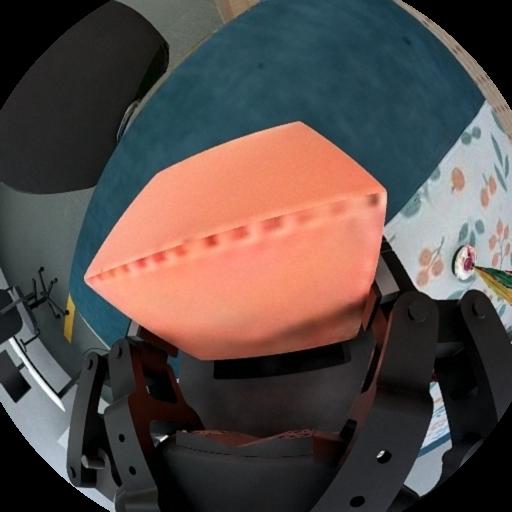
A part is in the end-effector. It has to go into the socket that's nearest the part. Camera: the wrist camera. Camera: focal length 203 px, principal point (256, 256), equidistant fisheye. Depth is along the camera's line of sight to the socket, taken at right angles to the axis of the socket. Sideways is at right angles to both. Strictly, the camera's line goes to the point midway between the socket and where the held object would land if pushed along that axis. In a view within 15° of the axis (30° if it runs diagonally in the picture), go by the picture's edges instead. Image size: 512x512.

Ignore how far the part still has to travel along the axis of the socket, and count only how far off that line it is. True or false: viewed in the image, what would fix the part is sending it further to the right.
False
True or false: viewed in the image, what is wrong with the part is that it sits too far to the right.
True
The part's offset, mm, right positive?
4.7 mm
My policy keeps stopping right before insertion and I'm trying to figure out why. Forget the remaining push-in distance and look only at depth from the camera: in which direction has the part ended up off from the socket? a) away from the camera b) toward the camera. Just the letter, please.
a
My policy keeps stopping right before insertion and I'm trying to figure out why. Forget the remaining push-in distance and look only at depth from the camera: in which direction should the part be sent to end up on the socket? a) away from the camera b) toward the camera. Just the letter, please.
b
